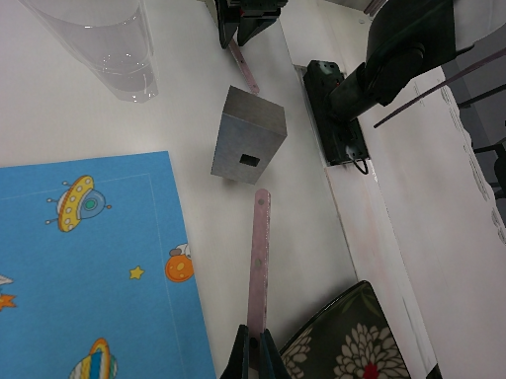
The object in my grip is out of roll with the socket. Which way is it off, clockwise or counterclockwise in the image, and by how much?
Counterclockwise, by 42°.
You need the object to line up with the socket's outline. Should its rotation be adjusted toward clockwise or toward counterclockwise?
It should be adjusted toward clockwise.
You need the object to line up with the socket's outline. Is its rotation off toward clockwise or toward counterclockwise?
It's off toward counterclockwise.
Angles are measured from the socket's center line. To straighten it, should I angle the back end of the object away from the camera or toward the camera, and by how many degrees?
Toward the camera, 15 degrees
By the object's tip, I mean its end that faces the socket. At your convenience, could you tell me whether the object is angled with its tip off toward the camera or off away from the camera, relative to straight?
Toward
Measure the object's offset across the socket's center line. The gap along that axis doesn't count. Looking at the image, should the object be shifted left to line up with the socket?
Yes
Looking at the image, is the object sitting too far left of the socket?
No
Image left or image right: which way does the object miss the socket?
Image right
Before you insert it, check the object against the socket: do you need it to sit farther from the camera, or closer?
Closer
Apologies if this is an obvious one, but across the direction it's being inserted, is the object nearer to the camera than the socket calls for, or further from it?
further
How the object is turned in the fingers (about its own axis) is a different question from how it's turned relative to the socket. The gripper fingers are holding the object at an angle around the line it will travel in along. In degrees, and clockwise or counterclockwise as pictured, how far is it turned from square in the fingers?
25 degrees, counterclockwise
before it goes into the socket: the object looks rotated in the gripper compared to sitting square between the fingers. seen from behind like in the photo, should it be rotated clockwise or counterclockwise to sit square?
clockwise
